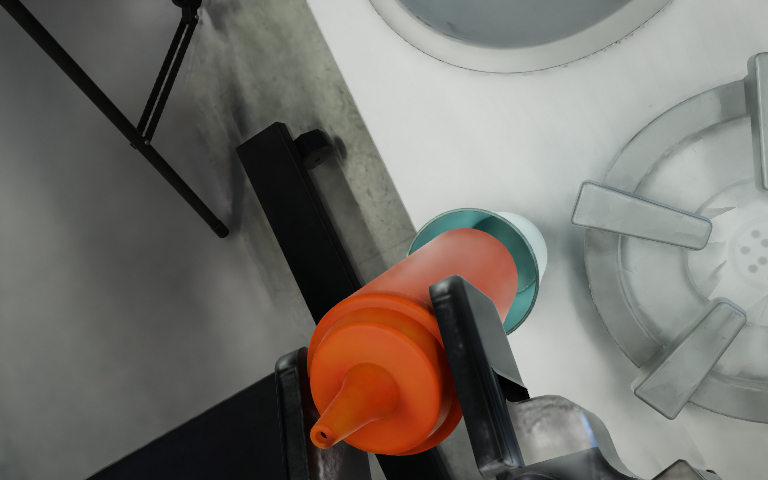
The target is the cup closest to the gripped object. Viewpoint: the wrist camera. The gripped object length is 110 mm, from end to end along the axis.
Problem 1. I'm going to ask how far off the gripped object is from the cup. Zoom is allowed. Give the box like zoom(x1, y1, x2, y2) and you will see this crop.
zoom(200, 70, 610, 480)
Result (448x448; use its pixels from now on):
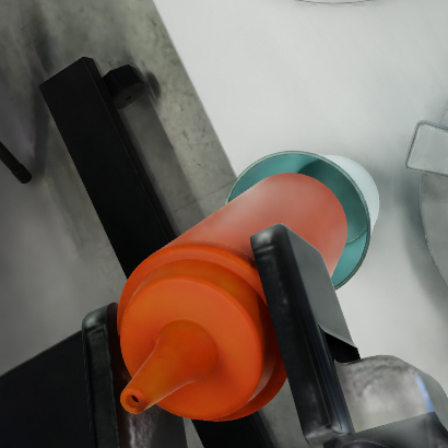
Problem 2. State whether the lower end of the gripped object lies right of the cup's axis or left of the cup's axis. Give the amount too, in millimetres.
right, 0.2 mm
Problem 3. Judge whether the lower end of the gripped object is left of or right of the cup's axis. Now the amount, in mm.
right, 0.2 mm
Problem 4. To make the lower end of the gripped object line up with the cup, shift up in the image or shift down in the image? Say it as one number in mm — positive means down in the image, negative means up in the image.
0.3
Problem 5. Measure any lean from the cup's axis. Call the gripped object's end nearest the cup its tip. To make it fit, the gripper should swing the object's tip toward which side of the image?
Right
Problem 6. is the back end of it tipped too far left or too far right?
right
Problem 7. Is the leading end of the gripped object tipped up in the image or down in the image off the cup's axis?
up
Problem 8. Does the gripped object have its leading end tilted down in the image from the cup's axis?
no
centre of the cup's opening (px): (293, 226)
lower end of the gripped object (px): (291, 226)
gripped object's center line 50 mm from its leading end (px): (248, 277)
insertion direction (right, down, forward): [0.36, -0.09, 0.93]
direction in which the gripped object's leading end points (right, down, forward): [0.33, -0.18, 0.93]
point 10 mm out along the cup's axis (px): (285, 230)
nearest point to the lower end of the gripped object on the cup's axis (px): (291, 227)
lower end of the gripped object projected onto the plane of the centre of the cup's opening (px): (293, 225)
